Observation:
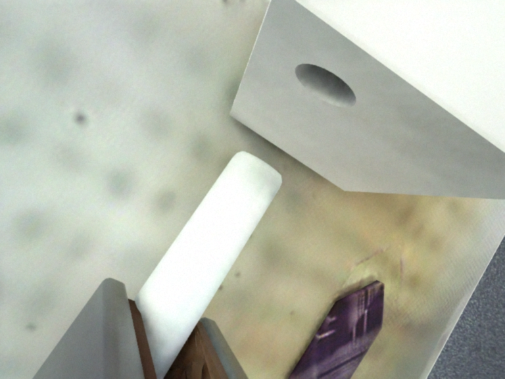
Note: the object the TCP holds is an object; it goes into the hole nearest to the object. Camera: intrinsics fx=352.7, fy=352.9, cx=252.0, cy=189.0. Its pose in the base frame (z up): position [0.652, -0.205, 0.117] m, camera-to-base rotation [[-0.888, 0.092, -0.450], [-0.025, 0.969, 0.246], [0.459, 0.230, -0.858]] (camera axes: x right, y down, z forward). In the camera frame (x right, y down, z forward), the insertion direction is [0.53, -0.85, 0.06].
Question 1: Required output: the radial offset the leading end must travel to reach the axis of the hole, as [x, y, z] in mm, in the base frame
[0.3, -0.2, 4.9]
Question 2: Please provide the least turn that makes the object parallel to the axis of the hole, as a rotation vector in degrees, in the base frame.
[0, 0, 1]
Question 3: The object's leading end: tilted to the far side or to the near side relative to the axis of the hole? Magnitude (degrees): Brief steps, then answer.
If it were straight, the object would be seen about 82° from end-on
It's seen about 82° from end-on
Its rear end leans 82 - 82 = 0°
Answer: 0°
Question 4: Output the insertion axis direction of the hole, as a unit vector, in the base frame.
[-0.57, -0.82, 0.00]
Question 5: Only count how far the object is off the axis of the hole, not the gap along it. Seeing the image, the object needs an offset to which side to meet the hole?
The right
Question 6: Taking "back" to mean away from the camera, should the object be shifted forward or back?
forward
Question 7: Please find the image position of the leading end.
(262, 163)
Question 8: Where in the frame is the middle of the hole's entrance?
(324, 86)
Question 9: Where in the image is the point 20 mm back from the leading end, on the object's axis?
(202, 256)
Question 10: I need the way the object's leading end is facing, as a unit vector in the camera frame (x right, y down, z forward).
[0.54, -0.84, 0.06]
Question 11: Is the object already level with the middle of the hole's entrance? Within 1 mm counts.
No
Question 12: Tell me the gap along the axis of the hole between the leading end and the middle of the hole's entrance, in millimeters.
16.4
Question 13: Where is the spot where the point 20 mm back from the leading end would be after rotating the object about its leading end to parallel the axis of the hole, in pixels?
(203, 257)
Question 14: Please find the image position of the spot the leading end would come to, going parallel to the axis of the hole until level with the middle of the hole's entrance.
(309, 88)
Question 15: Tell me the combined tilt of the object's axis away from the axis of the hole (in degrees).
1
